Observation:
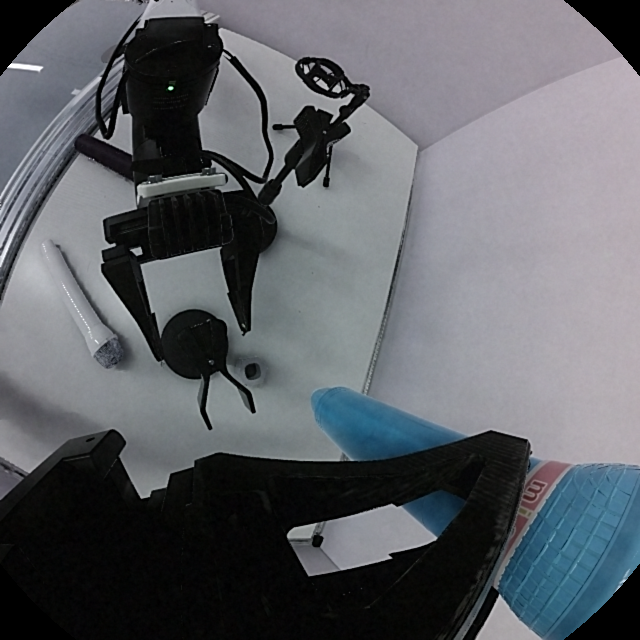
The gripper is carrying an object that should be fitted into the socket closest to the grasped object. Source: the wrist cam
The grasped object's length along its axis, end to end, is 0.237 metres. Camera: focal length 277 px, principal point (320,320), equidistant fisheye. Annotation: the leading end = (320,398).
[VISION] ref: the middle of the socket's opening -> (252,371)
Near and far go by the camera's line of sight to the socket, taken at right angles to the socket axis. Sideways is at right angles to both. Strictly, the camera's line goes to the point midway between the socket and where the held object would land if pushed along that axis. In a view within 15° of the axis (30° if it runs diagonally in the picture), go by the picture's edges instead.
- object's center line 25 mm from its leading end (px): (332,406)
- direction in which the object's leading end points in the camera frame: [-0.32, 0.04, 0.95]
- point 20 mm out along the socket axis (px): (256,373)
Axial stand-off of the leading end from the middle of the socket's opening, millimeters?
Unclear at this size: about 225 to 270 mm. A closer look would settle it.
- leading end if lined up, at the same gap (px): (332,406)
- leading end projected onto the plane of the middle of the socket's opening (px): (246,366)
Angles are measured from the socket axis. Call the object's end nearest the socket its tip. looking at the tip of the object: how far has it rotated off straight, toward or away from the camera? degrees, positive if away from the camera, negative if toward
+8°
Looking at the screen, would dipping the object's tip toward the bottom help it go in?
Yes
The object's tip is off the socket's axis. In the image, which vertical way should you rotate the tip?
Down
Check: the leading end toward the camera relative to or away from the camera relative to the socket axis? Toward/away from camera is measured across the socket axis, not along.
toward
